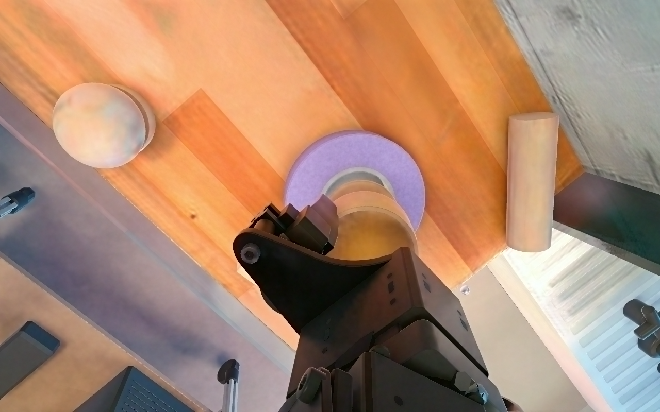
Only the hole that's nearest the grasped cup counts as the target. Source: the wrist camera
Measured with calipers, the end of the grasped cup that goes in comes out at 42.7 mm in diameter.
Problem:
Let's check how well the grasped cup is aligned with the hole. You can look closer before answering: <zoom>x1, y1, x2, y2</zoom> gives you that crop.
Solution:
<zoom>280, 140, 440, 300</zoom>
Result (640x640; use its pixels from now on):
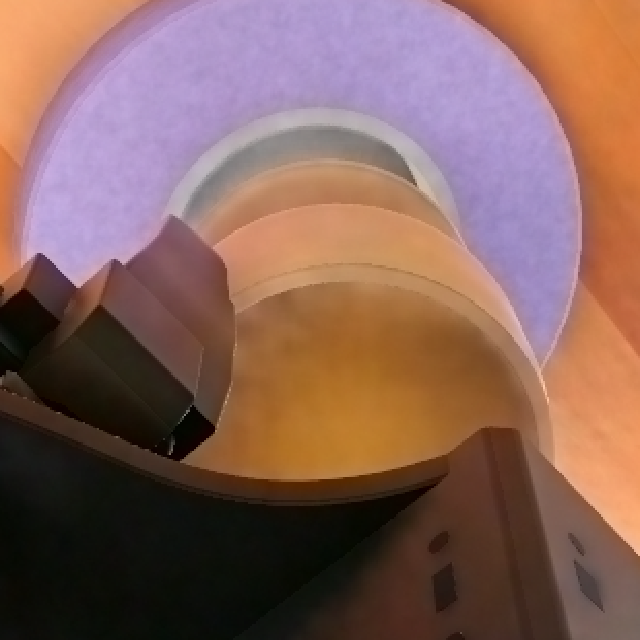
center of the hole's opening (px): (309, 262)
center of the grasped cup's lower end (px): (324, 305)
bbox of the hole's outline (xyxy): [169, 125, 446, 393]
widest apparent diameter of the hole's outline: 284 px
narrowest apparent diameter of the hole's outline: 260 px
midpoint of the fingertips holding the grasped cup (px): (297, 441)
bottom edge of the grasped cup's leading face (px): (321, 444)
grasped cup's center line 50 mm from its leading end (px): (342, 444)
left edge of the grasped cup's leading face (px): (173, 304)
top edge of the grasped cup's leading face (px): (328, 158)
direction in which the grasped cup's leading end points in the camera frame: [0.03, -0.29, 0.96]
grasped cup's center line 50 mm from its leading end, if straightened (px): (430, 451)
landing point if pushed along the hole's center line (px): (285, 250)
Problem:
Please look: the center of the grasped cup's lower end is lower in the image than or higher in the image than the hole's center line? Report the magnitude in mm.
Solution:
higher, 2 mm
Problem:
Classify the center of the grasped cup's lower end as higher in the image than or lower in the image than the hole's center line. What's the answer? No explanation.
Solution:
higher
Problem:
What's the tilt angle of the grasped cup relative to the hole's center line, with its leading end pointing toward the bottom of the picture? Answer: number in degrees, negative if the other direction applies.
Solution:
1.3
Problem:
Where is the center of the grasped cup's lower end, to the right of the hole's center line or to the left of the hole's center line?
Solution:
left
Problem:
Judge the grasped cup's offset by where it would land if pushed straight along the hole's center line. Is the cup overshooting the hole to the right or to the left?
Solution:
left
